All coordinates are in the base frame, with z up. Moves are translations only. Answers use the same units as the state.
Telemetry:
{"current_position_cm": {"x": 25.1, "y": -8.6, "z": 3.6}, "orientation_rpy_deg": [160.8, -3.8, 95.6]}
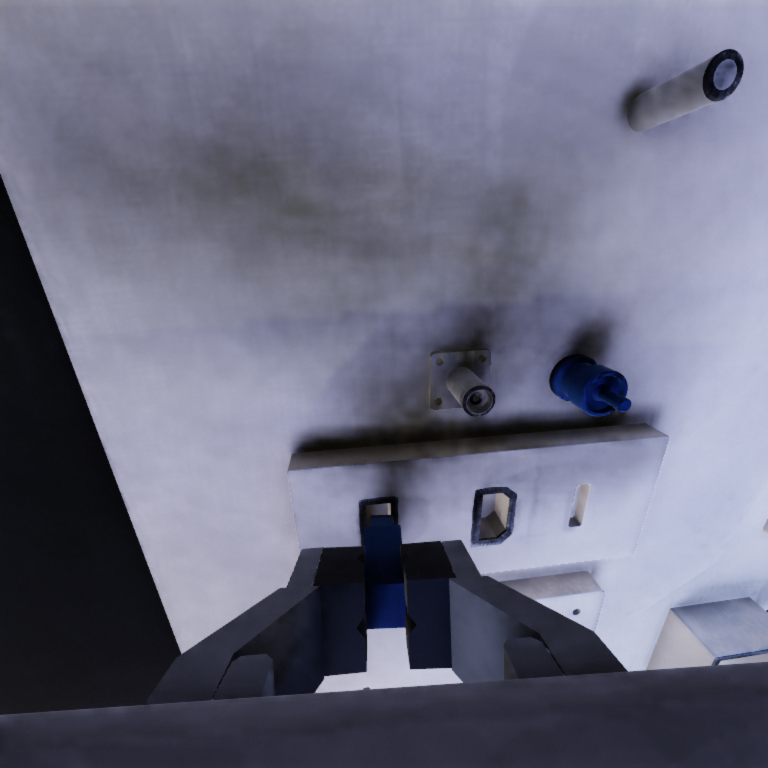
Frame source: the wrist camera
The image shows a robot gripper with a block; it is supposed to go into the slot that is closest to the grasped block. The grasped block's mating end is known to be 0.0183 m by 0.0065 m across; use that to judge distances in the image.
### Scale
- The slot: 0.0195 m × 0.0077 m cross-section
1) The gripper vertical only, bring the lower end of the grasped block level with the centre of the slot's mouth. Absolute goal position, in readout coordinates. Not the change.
{"x": 25.1, "y": -8.6, "z": 2.9}
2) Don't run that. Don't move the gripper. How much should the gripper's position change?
{"x": 0.0, "y": 0.0, "z": 0.0}
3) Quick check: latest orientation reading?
[160.8, -3.8, 95.6]
